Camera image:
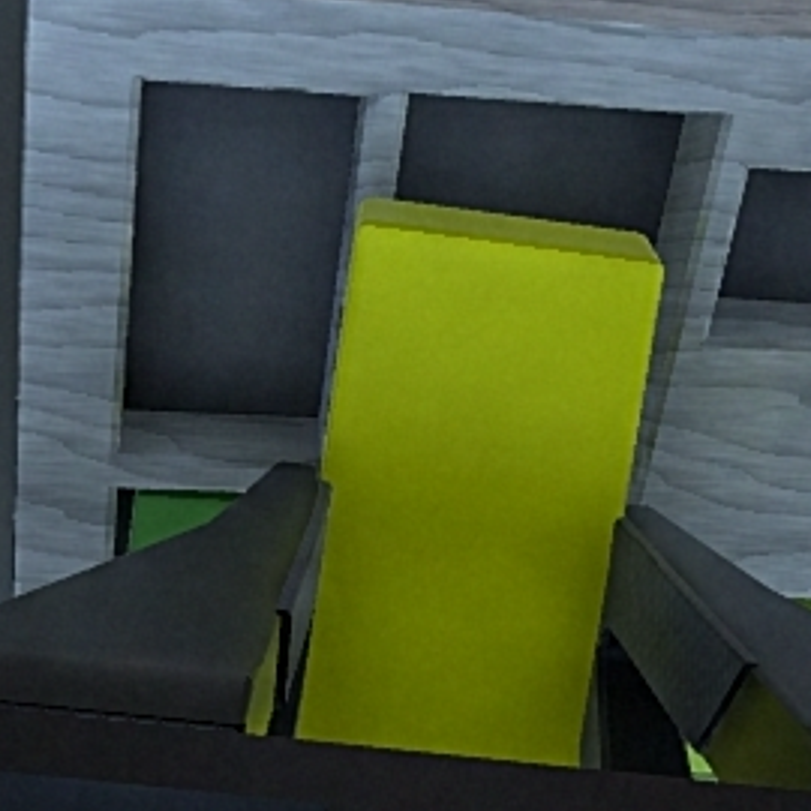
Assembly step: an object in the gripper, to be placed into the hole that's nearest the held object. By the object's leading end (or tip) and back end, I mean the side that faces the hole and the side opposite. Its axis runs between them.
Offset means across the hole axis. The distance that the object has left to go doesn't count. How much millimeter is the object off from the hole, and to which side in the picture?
8.3 mm to the left

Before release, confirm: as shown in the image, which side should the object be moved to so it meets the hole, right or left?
Right

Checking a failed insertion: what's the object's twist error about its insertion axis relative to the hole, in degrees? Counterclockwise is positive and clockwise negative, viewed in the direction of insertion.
-2°

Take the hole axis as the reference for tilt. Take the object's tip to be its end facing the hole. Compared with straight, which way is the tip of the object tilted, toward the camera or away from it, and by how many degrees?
Away from the camera, 22°

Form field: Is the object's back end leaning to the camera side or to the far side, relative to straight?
The back end leans 22° to the camera side.

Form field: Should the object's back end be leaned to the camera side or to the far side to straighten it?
The back end should be leaned 22° to the far side.

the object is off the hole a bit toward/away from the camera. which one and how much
away, 5.2 mm

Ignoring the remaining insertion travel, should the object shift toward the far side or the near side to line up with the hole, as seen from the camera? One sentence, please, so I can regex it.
It should shift toward the near side.

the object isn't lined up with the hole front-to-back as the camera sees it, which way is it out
back, away from the camera
